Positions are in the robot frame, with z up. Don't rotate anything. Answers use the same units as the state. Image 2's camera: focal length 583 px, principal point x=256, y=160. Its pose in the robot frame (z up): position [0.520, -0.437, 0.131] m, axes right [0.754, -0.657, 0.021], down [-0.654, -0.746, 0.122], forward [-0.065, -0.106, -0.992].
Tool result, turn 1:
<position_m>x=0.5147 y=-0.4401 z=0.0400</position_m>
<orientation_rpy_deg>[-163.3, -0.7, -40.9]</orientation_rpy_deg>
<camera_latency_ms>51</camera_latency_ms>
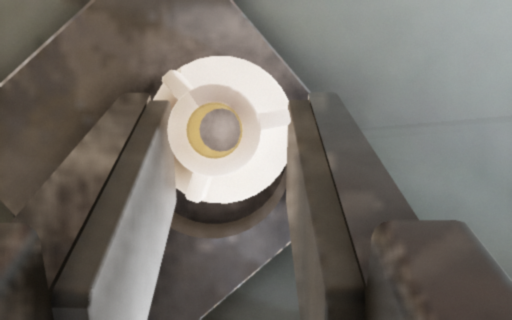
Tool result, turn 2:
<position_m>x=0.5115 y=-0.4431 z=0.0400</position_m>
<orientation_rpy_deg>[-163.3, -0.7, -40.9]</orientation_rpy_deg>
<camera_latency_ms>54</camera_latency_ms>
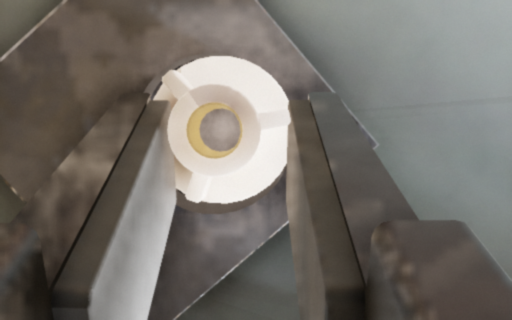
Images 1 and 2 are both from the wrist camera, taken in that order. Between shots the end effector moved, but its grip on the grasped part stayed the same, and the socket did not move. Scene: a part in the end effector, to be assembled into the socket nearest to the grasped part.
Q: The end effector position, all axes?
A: x=0.5115 y=-0.4431 z=0.0400
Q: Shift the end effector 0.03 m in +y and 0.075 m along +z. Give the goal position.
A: x=0.5115 y=-0.4131 z=0.1150
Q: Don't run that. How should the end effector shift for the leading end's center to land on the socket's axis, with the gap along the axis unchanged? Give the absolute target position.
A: x=0.5096 y=-0.4429 z=0.0400
